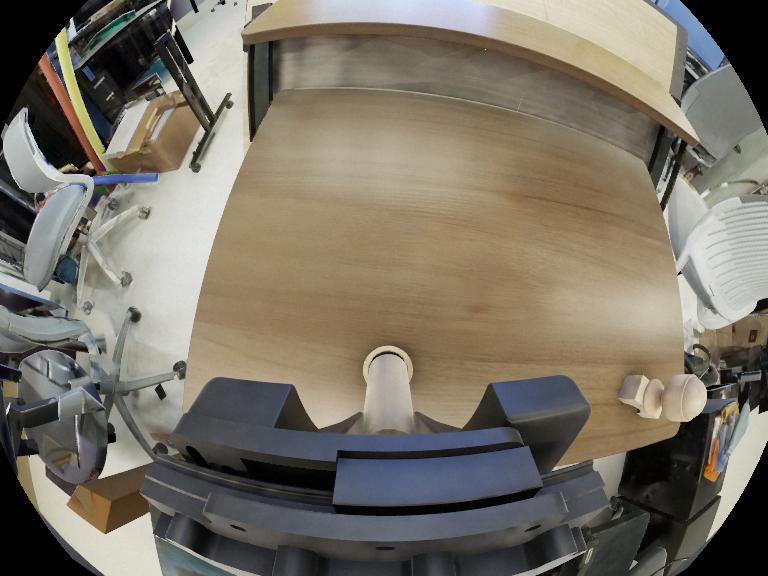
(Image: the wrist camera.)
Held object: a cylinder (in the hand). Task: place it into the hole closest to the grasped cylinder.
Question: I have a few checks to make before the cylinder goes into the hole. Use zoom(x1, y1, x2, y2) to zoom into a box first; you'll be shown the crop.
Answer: zoom(290, 280, 460, 450)
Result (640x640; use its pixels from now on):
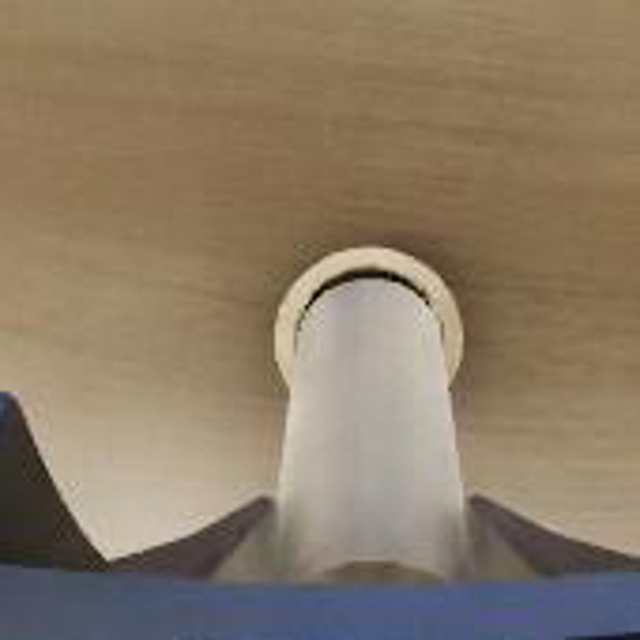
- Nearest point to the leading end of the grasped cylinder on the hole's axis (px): (370, 341)
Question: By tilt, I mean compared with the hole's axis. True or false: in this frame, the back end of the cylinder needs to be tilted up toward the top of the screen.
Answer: True
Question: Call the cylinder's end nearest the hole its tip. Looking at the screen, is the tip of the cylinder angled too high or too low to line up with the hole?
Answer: Too high
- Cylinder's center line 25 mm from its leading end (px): (370, 403)
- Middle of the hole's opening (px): (369, 339)
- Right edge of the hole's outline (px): (445, 339)
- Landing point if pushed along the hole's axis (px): (368, 340)
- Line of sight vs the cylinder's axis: 27.8 deg
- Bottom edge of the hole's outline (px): (369, 414)
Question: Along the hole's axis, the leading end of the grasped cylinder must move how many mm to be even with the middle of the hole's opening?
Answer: Unclear from nearly end-on: about 0 to 25 mm. A side view would help.
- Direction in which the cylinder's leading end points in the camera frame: [0.01, -0.19, 0.98]
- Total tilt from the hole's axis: 26.2 deg
